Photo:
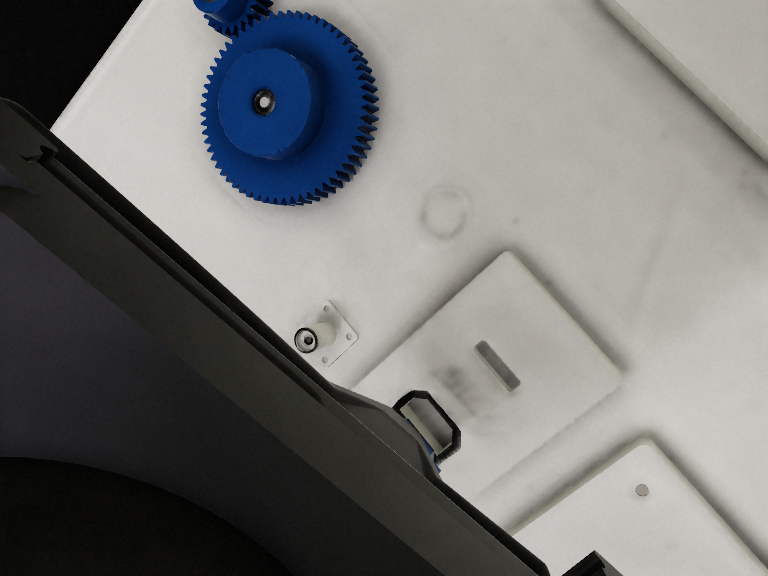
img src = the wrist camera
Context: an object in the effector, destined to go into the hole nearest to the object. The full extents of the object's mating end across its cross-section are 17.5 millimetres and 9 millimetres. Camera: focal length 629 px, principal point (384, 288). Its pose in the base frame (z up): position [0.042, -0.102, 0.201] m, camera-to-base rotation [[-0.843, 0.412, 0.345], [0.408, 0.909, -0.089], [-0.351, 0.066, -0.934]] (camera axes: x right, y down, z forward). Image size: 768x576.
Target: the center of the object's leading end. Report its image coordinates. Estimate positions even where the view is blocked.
(409, 444)
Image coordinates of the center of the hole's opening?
(428, 423)
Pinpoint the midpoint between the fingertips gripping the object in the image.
(378, 439)
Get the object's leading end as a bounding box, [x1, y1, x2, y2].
[378, 416, 434, 476]
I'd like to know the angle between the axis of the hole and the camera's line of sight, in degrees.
23°
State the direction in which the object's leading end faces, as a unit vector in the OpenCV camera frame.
[0.29, 0.02, 0.96]
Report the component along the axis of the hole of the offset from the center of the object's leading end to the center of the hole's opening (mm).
21 mm
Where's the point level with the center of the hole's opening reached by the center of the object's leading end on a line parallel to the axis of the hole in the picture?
(430, 424)
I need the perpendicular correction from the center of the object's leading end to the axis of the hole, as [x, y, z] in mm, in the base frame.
[0.5, -0.4, 0.0]
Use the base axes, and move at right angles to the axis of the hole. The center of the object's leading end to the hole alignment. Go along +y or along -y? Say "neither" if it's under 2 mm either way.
neither
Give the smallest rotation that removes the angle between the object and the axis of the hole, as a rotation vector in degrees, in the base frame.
[-3, 6, 0]
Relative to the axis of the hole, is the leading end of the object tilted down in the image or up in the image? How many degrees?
down, 5°
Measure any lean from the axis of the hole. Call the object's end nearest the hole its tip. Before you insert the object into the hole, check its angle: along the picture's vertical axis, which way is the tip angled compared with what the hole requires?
Down
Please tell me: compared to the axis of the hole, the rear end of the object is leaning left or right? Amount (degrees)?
right, 4°
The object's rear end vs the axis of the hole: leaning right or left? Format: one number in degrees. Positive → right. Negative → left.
4
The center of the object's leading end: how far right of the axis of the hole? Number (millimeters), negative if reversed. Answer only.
1
